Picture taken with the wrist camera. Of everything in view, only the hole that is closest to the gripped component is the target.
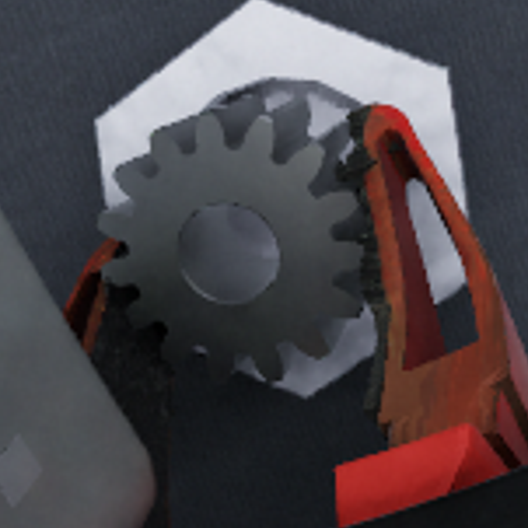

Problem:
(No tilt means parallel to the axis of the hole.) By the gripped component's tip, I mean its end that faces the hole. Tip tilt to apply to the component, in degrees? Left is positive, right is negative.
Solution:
+9.1°

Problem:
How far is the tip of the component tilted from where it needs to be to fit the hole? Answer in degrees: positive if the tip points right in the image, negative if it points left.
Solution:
+9.1°

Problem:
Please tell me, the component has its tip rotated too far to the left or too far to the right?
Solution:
Too far to the right.

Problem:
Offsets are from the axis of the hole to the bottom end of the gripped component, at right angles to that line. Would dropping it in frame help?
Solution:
No

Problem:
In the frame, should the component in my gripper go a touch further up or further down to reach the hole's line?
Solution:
up

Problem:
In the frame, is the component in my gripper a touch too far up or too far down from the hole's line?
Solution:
down

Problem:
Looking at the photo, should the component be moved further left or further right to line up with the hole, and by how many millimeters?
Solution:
Further right, 2 mm

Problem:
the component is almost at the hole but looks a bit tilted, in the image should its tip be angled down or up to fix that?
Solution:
its tip should be angled down.

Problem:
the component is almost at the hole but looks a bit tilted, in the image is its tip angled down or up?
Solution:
its tip is angled up.
